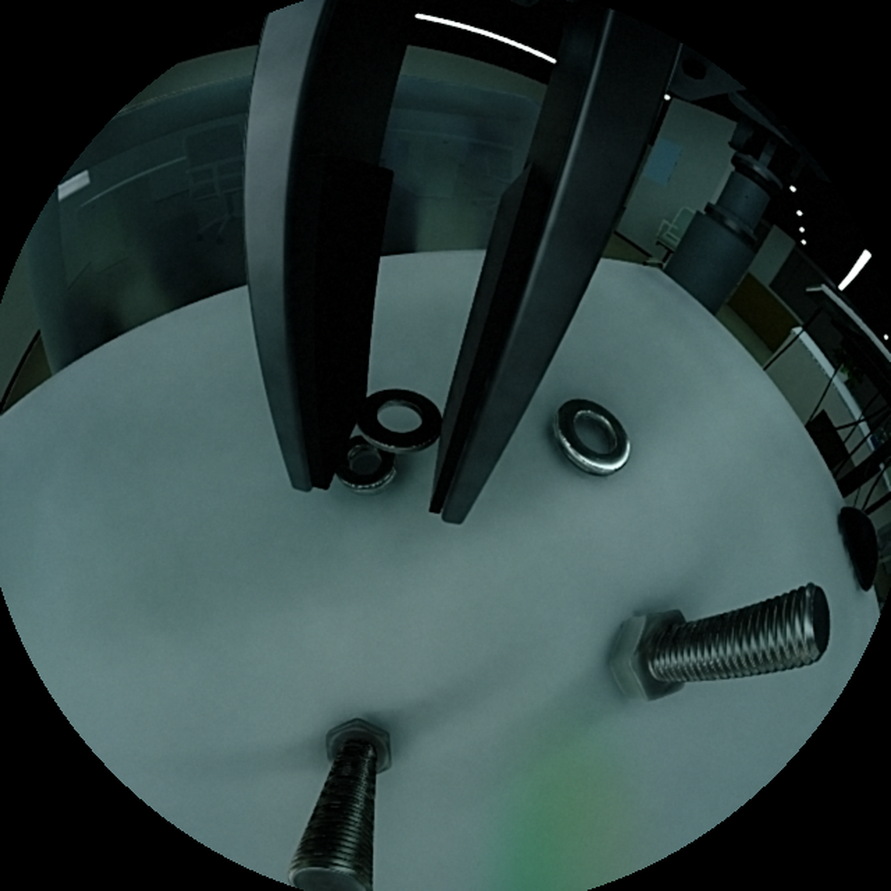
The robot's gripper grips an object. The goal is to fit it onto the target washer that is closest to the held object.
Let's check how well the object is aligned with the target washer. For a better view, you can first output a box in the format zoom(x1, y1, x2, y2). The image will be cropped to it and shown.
zoom(280, 350, 490, 560)
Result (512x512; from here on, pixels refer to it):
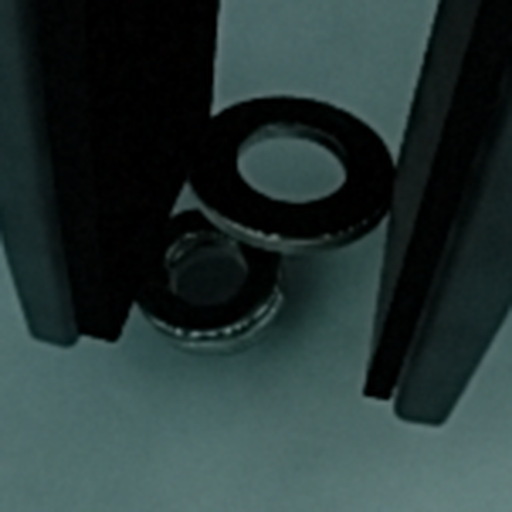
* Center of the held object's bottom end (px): (290,175)
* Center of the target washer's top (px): (206,268)
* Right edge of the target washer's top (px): (283,268)
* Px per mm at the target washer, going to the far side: 6.8
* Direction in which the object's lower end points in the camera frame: [-0.20, 0.66, 0.72]
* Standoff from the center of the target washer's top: 27.7 mm
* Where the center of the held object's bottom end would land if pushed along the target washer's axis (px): (279,310)

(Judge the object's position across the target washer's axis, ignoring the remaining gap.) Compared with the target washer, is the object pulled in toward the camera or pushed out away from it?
Pulled in

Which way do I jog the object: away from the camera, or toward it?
away

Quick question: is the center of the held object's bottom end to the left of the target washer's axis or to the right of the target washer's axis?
Right

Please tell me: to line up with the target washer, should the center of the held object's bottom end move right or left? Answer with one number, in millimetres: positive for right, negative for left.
-9.3

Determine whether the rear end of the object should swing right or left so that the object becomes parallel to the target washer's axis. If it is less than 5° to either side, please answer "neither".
neither

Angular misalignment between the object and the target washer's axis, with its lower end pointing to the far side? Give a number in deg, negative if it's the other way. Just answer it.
-9
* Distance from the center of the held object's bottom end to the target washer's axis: 11.1 mm
